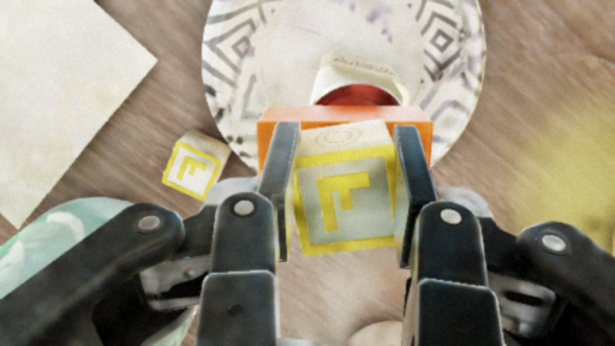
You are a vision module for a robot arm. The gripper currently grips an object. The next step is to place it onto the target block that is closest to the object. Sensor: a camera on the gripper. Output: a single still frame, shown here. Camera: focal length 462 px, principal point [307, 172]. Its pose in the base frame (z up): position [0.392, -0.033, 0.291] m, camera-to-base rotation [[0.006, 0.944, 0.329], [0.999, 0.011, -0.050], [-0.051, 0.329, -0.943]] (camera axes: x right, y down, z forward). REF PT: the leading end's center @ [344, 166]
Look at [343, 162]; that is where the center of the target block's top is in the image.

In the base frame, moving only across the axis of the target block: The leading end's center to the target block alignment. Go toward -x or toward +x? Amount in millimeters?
0 mm
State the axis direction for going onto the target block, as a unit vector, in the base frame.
[0.00, 0.00, -1.00]
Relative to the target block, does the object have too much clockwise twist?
No.
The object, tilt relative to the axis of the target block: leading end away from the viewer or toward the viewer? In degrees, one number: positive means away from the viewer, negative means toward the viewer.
0
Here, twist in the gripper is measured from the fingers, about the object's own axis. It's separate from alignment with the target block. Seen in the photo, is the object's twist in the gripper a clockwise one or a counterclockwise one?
It's a counterclockwise twist.
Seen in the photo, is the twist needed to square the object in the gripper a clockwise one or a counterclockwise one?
It's a clockwise twist.
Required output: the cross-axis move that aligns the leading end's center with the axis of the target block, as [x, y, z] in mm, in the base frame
[0.1, -0.3, 0.0]
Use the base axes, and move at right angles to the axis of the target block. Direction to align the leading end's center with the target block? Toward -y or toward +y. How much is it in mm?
0 mm
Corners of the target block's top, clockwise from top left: [255, 121], [435, 122], [428, 202], [258, 200]
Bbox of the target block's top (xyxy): [255, 121, 435, 202]
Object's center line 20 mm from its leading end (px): [345, 188]
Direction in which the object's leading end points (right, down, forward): [0.06, -0.34, 0.94]
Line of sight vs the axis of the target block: 18°
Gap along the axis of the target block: 4 mm
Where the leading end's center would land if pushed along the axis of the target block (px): [344, 162]
